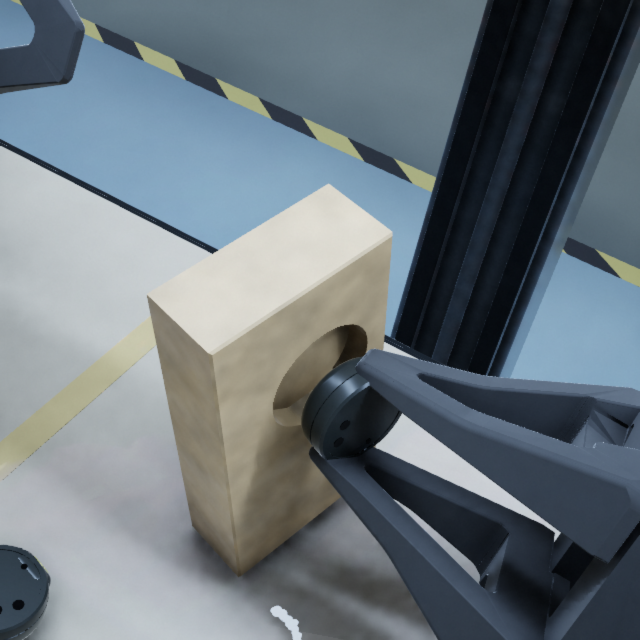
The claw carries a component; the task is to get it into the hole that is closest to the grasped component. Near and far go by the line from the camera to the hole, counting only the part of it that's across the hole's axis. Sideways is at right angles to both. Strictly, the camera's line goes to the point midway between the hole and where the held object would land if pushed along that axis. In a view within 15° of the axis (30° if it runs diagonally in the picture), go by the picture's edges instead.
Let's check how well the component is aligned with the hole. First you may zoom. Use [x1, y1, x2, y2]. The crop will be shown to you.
[240, 330, 410, 500]
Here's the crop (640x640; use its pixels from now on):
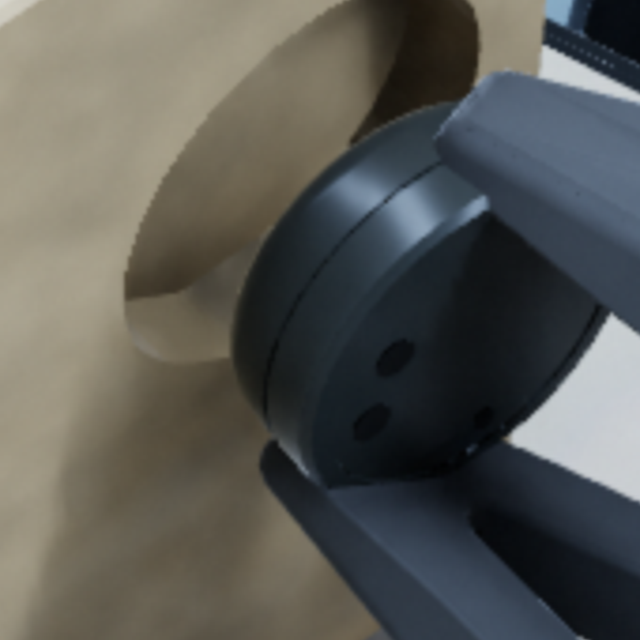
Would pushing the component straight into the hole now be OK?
Not yet. Swing the component's back end 3° up in the image and 5° farther from the camera, pivoting on its leading end. Then push it straight in.
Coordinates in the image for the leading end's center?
(365,232)
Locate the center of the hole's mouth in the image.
(306,177)
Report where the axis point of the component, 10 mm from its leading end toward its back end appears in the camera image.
(451,319)
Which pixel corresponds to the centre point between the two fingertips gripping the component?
(367,264)
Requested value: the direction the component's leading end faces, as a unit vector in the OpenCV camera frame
[-0.59, -0.58, 0.56]
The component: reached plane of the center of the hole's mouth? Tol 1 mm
no
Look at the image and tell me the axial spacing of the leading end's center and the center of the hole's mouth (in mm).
6.3 mm
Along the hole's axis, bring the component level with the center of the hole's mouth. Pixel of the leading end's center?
(307,179)
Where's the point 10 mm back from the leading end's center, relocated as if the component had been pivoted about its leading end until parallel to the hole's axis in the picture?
(460,317)
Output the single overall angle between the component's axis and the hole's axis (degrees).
6°
